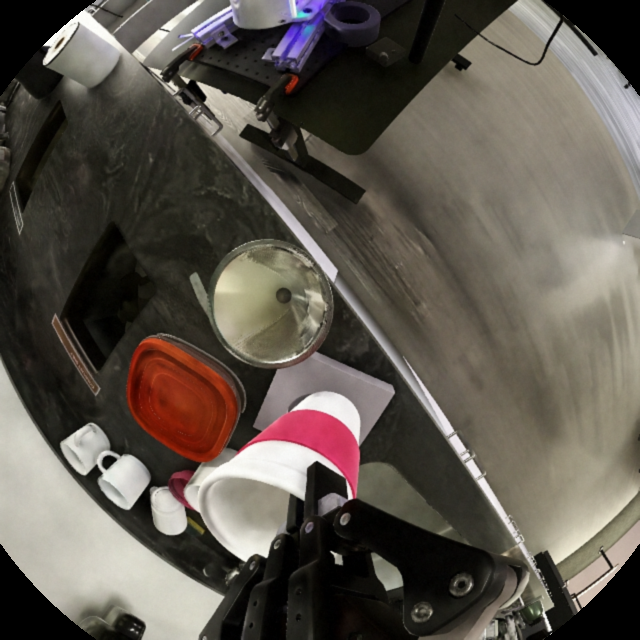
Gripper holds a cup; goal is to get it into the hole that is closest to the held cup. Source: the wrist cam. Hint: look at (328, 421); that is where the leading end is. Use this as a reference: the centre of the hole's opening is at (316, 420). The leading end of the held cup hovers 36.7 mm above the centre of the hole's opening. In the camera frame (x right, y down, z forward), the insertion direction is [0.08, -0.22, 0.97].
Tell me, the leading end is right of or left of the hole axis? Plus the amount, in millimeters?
Right, 12.7 mm

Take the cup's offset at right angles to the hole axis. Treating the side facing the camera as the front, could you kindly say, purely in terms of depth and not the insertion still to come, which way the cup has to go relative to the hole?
Toward the back

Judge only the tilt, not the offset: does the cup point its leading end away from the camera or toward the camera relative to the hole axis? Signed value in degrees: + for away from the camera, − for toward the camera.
+7.9

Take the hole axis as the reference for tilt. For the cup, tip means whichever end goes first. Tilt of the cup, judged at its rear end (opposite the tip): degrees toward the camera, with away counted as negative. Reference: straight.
7.9°

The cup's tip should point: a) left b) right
a
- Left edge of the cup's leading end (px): (297, 414)
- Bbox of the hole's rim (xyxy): [286, 393, 347, 443]
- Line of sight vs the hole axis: 34.6 degrees
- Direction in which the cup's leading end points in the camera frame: [0.24, -0.06, 0.97]
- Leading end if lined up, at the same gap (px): (313, 438)
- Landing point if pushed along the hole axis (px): (329, 403)
